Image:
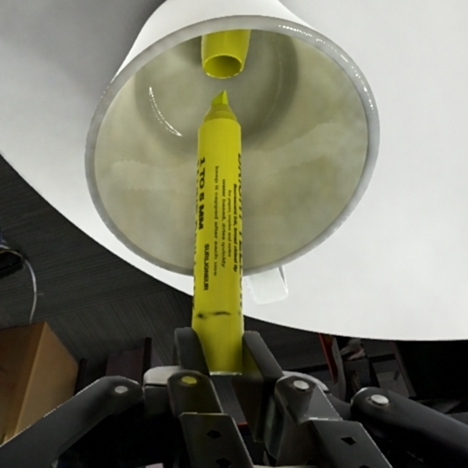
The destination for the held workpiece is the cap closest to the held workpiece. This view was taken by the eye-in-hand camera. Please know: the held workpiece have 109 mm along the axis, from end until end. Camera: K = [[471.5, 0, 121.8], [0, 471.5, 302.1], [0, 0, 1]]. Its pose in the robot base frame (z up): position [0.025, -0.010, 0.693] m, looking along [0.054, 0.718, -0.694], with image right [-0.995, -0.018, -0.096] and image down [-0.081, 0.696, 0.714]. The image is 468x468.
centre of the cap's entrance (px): (222, 66)
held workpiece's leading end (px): (220, 92)
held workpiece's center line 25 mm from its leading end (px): (220, 151)
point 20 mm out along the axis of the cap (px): (218, 114)
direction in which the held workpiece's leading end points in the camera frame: [0.05, -0.98, 0.18]
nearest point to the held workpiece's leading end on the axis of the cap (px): (219, 95)
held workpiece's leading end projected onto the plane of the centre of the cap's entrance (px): (223, 63)

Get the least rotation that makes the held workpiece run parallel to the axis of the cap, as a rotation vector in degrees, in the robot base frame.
[-5, 3, -2]

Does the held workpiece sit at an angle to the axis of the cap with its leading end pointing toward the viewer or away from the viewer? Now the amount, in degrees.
5° away

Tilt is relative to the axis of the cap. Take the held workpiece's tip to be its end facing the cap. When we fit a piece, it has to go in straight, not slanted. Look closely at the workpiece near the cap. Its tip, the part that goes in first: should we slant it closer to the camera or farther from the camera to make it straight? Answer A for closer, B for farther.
A

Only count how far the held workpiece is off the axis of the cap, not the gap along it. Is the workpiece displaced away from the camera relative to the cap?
No

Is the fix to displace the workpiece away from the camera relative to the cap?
Yes

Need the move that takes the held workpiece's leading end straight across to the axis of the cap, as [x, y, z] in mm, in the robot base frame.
[0.0, 1.6, -1.3]

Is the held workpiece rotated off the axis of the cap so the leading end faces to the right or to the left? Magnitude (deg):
4° left

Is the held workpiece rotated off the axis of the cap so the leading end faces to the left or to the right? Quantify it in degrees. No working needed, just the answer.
4° left

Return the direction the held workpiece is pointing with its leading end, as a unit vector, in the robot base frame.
[0.04, -0.55, -0.83]
